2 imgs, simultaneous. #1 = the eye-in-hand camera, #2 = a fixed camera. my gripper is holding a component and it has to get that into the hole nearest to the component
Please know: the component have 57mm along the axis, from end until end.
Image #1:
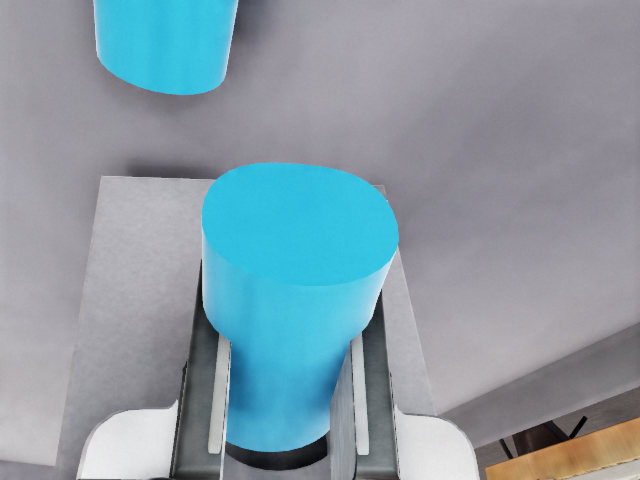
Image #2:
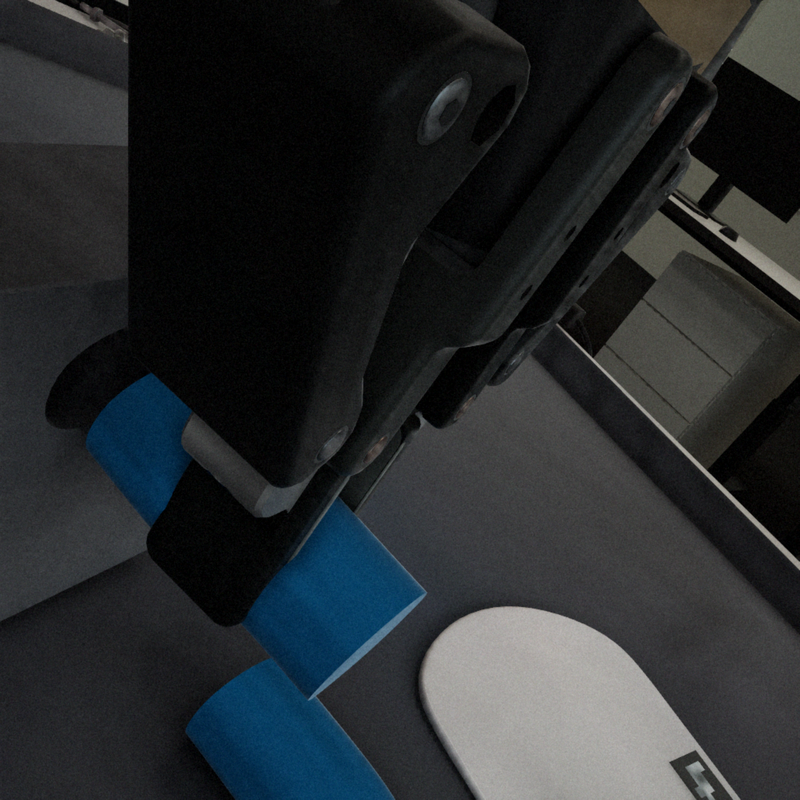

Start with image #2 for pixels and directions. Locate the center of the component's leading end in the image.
(158, 405)
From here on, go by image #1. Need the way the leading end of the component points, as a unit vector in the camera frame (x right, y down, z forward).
[-0.17, 0.65, 0.74]
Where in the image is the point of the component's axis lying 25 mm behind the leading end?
(285, 337)
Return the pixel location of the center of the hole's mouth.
(279, 414)
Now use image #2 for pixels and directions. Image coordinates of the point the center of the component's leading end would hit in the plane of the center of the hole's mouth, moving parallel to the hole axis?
(130, 377)
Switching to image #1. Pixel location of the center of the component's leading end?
(271, 396)
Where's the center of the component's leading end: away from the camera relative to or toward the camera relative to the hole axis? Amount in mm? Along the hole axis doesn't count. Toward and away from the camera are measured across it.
0.3 mm away
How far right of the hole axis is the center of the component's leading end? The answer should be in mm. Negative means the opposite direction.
-3.0
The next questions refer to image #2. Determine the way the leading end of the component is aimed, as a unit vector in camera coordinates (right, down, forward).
[-0.67, -0.71, 0.22]
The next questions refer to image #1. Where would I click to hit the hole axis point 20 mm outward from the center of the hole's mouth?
(291, 380)
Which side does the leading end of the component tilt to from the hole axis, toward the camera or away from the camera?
toward
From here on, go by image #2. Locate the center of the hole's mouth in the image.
(121, 374)
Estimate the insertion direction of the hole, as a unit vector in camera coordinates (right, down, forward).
[-0.72, -0.65, 0.26]
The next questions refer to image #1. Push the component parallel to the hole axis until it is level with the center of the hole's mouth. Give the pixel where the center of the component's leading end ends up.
(267, 409)
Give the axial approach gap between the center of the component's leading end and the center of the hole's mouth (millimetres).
8.1
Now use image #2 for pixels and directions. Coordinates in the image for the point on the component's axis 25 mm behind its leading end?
(245, 506)
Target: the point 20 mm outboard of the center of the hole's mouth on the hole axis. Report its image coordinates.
(194, 447)
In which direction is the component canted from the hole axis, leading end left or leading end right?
right
